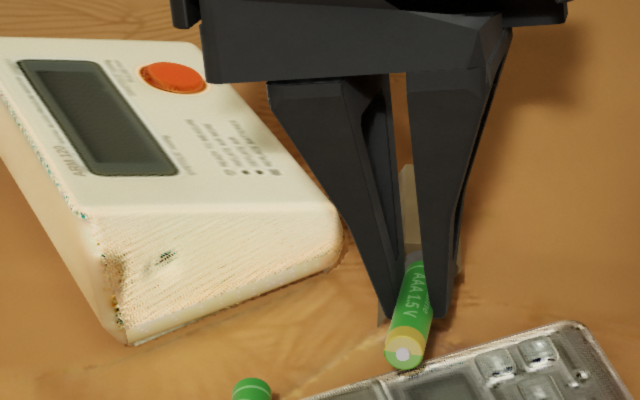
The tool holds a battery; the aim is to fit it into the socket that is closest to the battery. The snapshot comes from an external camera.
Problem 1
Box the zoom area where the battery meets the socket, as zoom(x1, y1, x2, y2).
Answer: zoom(330, 170, 520, 360)
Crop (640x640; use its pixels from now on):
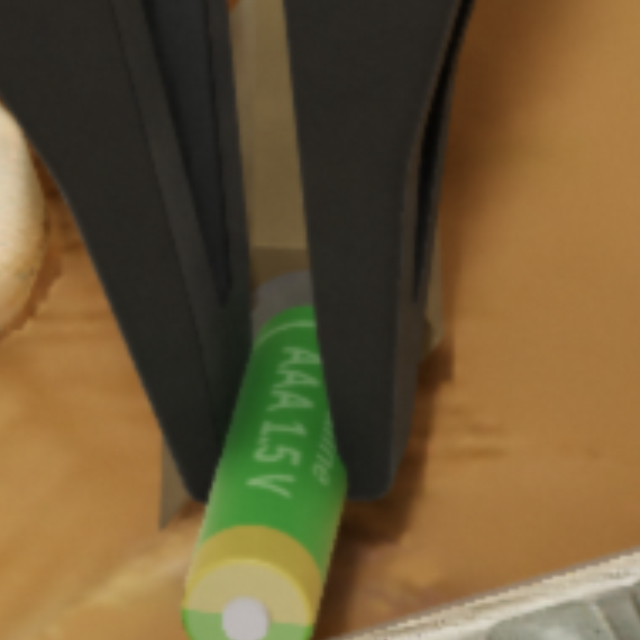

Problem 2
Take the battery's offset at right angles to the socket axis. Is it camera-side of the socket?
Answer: Yes.

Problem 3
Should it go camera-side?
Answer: No.

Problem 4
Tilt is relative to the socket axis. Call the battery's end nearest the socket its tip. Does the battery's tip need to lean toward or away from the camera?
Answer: It needs to lean toward the camera.

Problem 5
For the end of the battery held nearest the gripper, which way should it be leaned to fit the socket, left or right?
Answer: right

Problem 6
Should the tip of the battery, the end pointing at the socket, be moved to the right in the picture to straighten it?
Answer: No

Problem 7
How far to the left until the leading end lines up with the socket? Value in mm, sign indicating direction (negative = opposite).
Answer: -0.1

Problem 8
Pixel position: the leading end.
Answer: (314, 358)

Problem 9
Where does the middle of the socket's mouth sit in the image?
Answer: (314, 336)

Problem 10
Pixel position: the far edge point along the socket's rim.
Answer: (315, 391)

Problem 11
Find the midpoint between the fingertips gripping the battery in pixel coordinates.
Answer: (300, 478)

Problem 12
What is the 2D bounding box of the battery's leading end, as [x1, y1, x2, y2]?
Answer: [251, 301, 376, 413]

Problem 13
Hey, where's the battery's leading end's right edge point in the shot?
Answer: (376, 361)

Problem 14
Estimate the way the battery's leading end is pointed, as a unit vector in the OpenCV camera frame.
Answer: [0.17, -0.42, 0.89]

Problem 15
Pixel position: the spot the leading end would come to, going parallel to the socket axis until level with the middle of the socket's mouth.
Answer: (313, 302)

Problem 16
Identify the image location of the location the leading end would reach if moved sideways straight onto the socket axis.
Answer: (315, 392)

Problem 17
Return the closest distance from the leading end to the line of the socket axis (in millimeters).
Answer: 3.6 mm
